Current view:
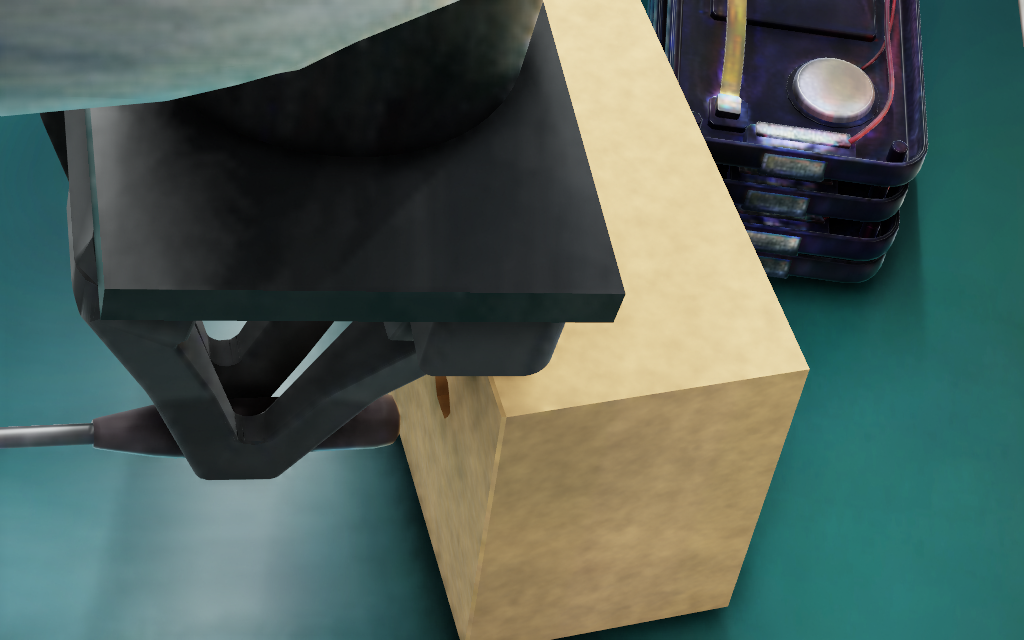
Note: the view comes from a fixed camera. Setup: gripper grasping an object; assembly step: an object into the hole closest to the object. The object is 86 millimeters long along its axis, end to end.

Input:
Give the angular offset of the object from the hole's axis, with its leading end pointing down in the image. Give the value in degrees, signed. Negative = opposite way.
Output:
6
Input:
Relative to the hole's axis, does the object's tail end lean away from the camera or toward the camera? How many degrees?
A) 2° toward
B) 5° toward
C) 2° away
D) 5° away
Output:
B
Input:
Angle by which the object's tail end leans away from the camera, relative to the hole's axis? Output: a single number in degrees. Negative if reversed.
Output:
-5
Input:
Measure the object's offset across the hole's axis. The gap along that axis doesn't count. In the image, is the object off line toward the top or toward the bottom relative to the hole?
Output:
Toward the bottom
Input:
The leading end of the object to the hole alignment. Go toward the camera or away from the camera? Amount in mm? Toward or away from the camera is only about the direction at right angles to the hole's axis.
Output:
4.5 mm toward
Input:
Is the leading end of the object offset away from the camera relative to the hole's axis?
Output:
Yes
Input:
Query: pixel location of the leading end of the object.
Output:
(396, 419)
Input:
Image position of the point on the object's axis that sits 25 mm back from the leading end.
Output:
(256, 425)
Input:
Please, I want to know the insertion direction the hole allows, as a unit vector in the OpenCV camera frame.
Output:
[0.96, -0.14, 0.25]
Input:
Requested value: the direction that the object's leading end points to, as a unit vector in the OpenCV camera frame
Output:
[0.95, -0.03, 0.32]
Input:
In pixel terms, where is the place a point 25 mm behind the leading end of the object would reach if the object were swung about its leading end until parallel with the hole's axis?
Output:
(256, 441)
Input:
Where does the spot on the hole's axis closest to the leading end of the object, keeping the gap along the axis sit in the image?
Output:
(397, 396)
